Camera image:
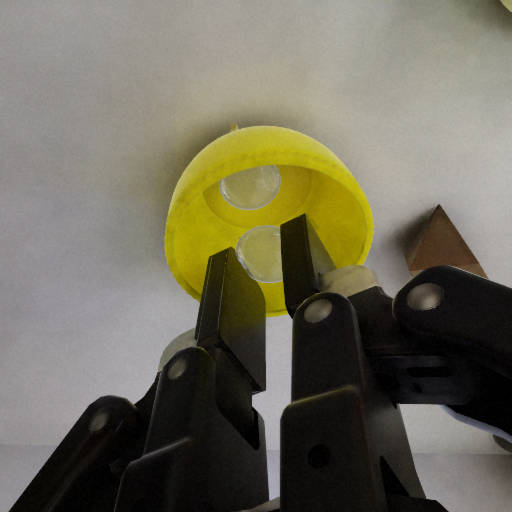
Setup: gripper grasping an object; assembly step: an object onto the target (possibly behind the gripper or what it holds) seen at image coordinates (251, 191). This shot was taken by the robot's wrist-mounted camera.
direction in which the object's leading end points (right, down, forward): [-0.05, -0.63, 0.78]
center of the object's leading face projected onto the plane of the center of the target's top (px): [260, 211]
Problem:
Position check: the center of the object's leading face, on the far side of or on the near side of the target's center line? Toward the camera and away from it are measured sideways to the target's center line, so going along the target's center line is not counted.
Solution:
far side
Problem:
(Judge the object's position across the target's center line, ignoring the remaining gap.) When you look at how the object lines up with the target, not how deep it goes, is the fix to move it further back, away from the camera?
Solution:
No
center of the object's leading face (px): [267, 249]
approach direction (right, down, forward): [-0.11, -0.66, 0.75]
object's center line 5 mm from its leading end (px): [268, 260]
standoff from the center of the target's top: 19.0 mm
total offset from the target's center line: 8.6 mm
